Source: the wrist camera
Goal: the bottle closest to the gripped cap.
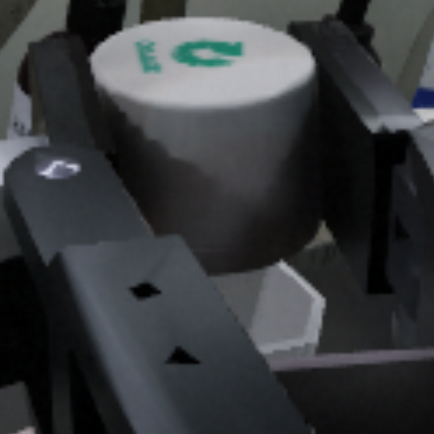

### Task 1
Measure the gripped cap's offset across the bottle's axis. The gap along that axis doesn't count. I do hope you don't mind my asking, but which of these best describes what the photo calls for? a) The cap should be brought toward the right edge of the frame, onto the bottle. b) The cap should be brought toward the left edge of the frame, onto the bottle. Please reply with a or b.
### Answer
a
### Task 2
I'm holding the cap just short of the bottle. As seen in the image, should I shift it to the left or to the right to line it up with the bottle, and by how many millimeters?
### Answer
To the right, 6 mm
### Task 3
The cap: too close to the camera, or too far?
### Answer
Too far
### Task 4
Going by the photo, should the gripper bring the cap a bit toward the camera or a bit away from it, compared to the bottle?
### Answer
A bit toward the camera, 7 mm.
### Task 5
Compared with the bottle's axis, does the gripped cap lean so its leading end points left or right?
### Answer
right
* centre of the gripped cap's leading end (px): (200, 210)
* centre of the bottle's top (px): (227, 290)
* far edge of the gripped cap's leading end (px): (214, 154)
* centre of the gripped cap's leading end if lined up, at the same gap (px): (237, 248)
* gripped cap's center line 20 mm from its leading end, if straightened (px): (230, 81)
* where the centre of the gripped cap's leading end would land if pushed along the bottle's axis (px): (190, 250)
